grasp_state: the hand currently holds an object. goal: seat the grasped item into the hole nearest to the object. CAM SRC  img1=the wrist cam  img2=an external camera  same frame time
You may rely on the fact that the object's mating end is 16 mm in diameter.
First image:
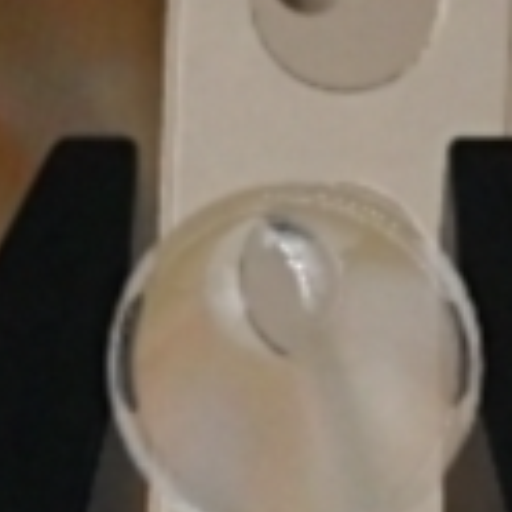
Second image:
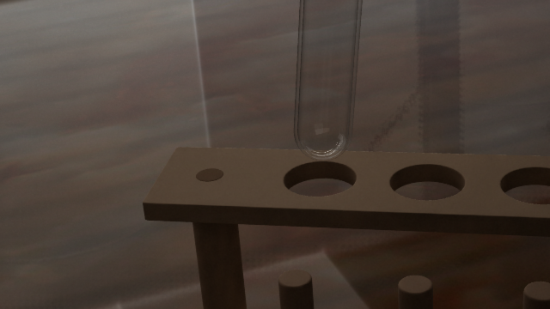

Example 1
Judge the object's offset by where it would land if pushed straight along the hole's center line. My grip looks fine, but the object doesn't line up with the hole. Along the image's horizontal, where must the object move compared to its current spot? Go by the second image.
To the left of it.
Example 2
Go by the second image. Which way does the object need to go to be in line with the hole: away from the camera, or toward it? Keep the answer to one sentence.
It needs to go toward the camera.
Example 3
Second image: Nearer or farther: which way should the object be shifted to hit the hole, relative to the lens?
Nearer
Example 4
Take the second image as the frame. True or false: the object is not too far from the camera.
False
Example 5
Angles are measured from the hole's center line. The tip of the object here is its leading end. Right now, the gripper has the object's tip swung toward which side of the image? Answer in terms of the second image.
Left
